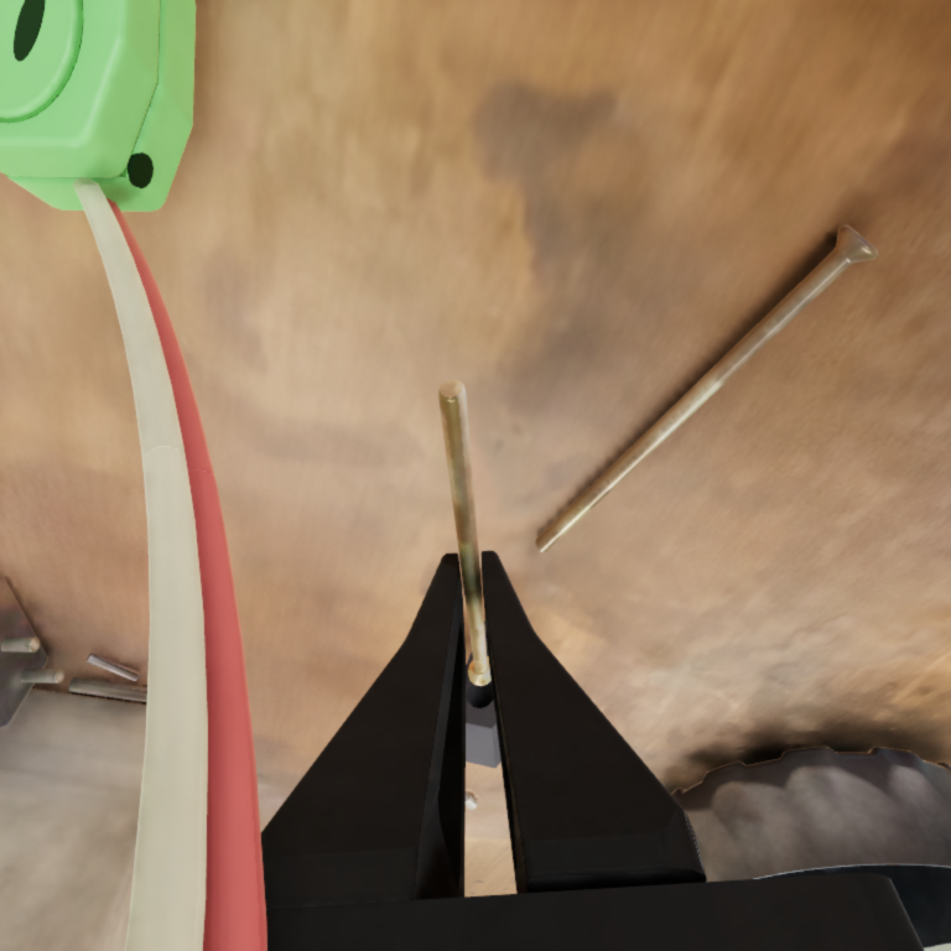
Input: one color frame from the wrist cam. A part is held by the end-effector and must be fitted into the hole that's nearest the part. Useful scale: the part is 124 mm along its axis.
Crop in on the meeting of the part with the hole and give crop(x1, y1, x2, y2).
crop(410, 570, 580, 740)
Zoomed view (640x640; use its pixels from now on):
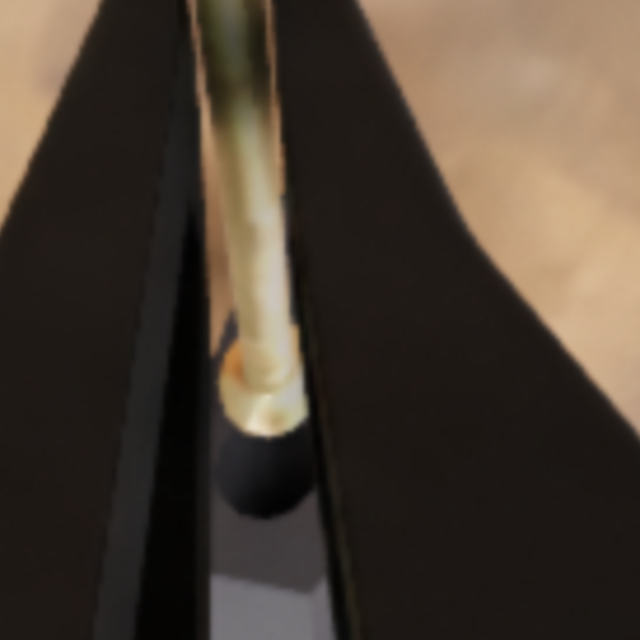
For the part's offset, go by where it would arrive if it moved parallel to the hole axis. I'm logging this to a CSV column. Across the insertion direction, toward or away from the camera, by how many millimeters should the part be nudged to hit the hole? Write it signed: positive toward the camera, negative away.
-4
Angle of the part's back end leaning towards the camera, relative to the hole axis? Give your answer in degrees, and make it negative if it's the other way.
13
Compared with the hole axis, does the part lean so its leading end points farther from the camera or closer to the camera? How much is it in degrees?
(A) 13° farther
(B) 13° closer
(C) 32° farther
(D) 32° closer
A
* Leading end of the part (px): (270, 383)
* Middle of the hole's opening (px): (268, 465)
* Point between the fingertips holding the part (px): (232, 2)
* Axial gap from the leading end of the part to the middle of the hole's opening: 19 mm
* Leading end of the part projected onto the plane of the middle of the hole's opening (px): (282, 502)
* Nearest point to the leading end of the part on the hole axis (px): (255, 345)
